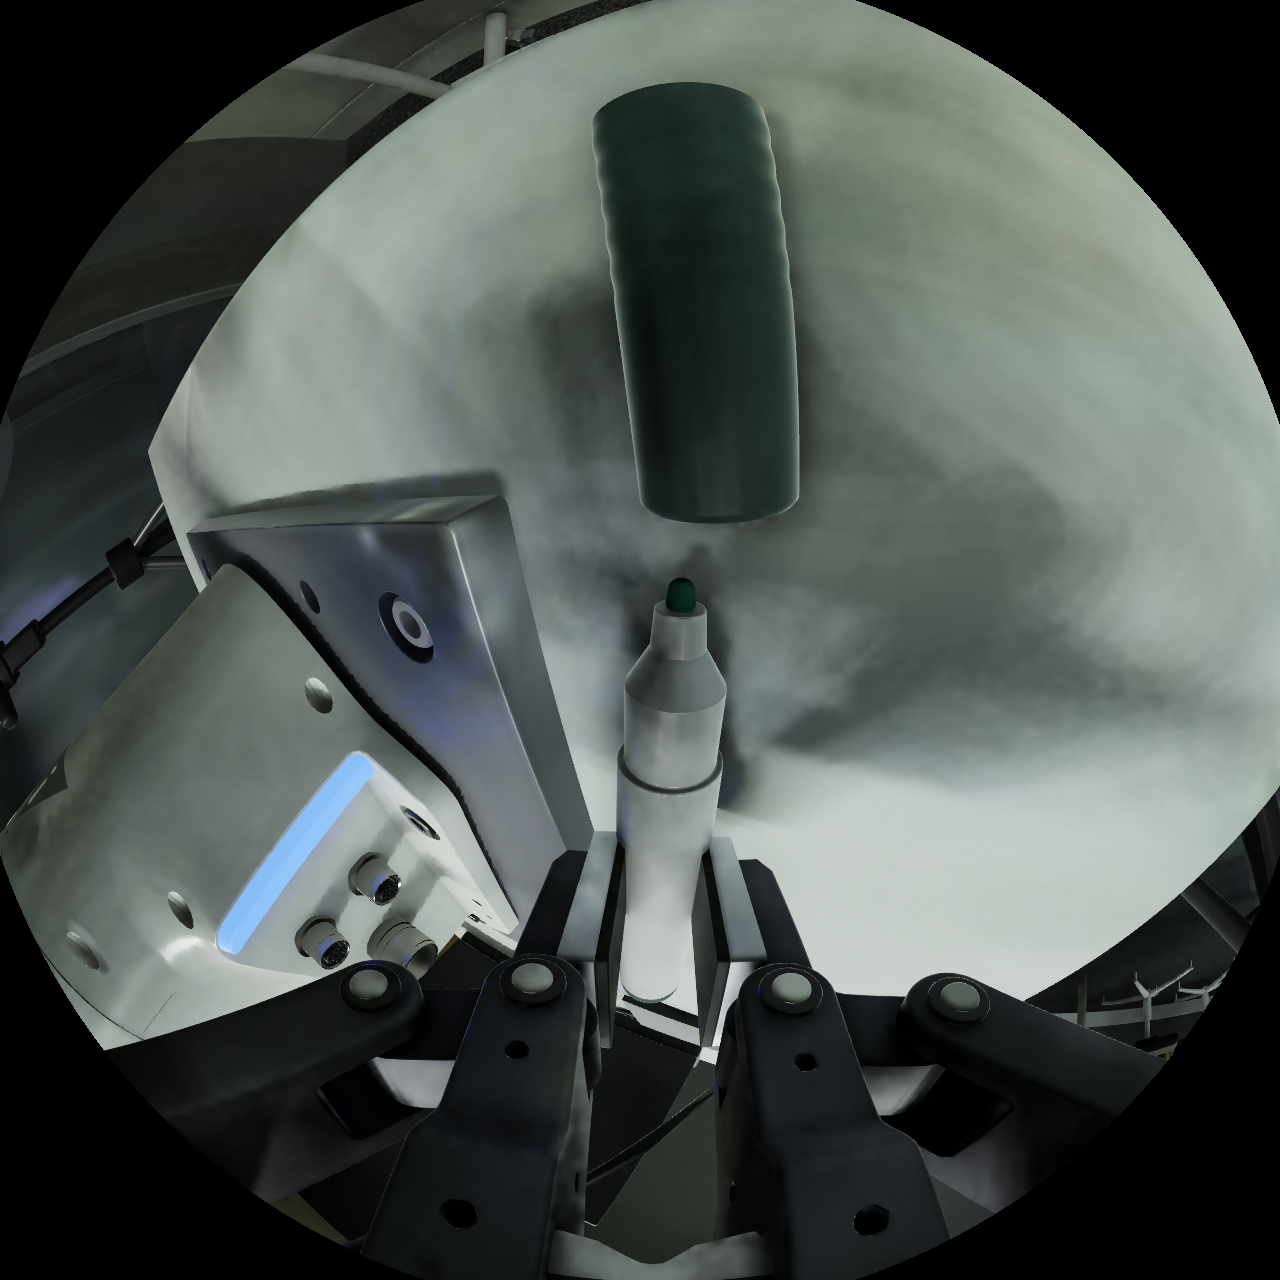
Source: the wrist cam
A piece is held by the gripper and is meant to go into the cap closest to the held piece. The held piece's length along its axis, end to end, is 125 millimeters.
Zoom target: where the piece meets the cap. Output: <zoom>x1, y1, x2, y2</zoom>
<zoom>460, 370, 890, 800</zoom>
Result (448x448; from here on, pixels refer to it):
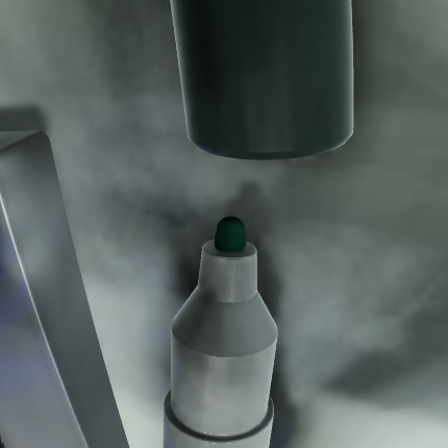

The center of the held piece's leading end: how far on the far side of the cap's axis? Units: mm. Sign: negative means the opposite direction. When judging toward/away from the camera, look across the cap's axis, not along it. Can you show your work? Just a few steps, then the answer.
Leading end at (231, 217), cap at (270, 132)
Gap along the axis ≈ 12.8 mm
Pushed straight in, it lands at (223, 119)
Its miss has a component of 15.3 px away from the camera
Scale that way ≈ 2.59 px/mm
Offset = 15.3 / 2.59 = 5.9 mm
Final answer: +5.9

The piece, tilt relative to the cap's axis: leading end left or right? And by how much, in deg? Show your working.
Leading end at (231, 217)
30 mm back along its center line: (218, 402)
If it were straight, that would be at (242, 382)
The difference has a component of 23.0 px left
At about 6.27 px/mm, that's 23.0 / 6.27 = 3.7 mm
Its tail end leans asin(3.7 / 30) = 7° that way, so its leading end points right
Final answer: right, 7°

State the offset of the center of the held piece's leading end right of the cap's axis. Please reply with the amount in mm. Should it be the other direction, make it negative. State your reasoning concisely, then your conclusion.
Leading end at (231, 217), cap at (270, 132)
Gap along the axis ≈ 12.8 mm
Pushed straight in, it lands at (223, 119)
Its miss has a component of 46.4 px left
Scale that way ≈ 9.17 px/mm
Offset = 46.4 / 9.17 = 5.1 mm
Final answer: -5.1

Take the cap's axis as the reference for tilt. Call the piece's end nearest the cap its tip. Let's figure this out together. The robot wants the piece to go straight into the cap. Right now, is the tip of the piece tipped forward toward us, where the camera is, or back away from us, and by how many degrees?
Back away from us, 9 degrees.

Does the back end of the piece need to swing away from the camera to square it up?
Yes

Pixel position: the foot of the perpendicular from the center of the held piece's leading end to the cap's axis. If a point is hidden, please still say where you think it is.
(274, 238)
